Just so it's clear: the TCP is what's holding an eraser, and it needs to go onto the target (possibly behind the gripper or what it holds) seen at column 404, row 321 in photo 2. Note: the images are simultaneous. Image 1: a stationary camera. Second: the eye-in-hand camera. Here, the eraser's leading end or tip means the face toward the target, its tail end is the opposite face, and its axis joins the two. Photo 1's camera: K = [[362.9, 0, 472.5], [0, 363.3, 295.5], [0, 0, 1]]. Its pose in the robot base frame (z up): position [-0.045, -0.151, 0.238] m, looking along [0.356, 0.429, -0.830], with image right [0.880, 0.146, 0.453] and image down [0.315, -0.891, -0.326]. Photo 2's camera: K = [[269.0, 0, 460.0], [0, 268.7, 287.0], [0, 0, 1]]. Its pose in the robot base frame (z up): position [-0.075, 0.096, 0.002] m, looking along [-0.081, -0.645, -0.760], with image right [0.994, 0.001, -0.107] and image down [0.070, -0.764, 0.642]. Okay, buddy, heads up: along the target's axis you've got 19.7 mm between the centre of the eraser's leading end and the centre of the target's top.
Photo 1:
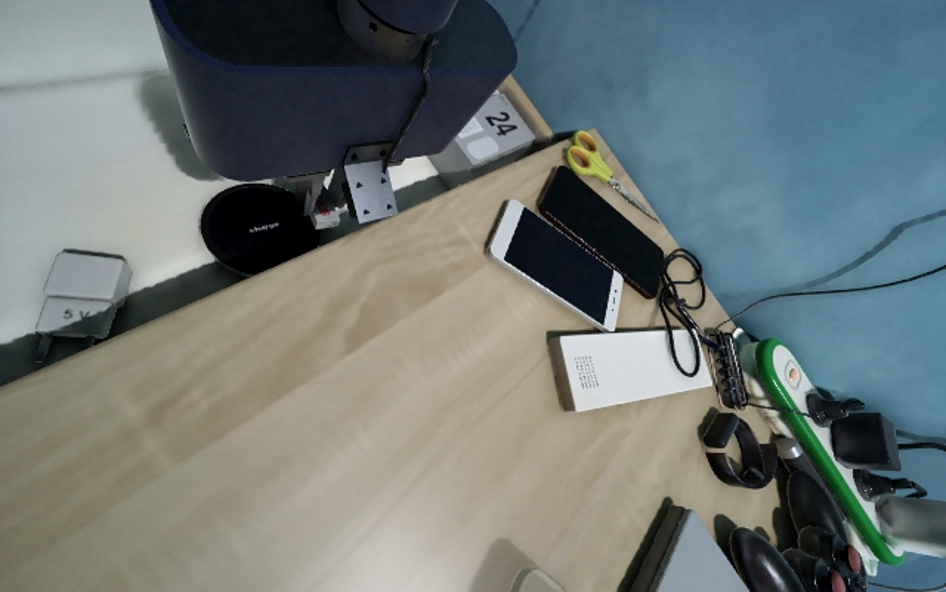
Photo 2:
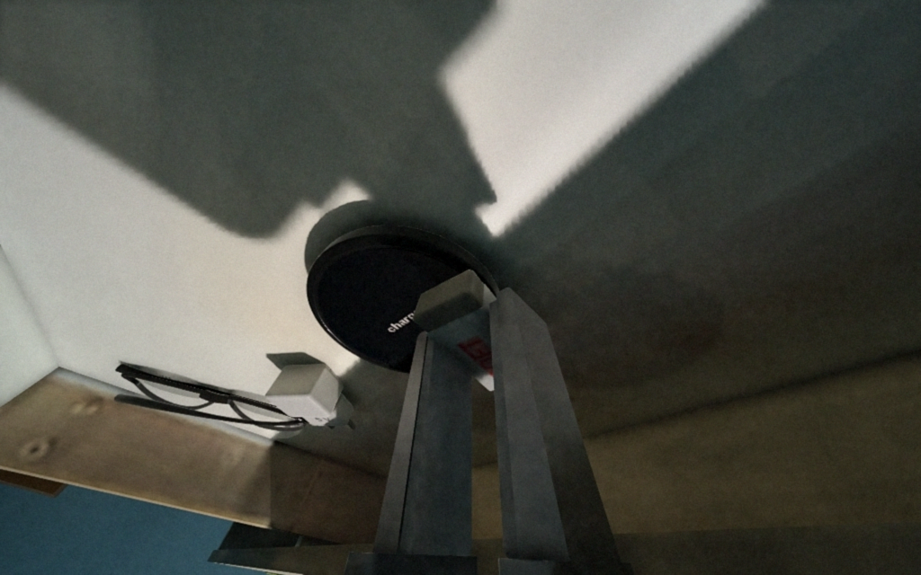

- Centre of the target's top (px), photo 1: [264, 227]
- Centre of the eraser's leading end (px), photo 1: [318, 208]
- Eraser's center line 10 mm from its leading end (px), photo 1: [319, 201]
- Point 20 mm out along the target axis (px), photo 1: [263, 215]
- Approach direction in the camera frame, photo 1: [-0.45, 0.33, 0.83]
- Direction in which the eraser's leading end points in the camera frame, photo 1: [-0.47, 0.38, 0.80]
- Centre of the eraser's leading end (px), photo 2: [480, 322]
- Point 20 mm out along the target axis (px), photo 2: [390, 358]
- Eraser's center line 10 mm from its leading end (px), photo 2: [479, 346]
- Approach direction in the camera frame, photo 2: [0.11, -0.64, 0.76]
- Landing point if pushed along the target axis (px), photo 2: [483, 284]
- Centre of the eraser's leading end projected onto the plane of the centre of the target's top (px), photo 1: [316, 219]
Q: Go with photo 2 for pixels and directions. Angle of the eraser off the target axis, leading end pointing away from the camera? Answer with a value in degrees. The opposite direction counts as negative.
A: 4
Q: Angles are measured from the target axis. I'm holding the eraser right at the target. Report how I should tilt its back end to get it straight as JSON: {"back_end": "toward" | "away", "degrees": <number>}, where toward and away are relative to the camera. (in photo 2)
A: {"back_end": "away", "degrees": 4}
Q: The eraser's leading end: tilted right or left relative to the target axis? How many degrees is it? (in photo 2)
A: 0°
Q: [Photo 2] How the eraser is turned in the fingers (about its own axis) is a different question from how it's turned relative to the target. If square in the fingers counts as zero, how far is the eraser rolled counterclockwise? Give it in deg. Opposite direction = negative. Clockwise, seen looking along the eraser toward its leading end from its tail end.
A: -3
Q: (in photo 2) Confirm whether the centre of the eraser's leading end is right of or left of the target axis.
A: Right
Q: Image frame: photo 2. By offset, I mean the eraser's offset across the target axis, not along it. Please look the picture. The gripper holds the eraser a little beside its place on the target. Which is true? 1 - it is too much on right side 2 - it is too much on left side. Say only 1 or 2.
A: 1
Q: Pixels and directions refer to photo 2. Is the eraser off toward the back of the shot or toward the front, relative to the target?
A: Toward the front
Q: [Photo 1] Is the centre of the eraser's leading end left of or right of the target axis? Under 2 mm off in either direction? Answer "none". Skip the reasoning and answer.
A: Right
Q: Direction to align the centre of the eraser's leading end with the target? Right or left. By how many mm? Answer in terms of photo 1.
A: 39.7 mm left
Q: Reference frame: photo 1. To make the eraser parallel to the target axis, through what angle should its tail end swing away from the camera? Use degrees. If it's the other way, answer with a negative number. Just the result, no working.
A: -3
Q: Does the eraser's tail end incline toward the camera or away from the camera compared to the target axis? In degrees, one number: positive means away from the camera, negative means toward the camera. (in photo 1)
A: 3
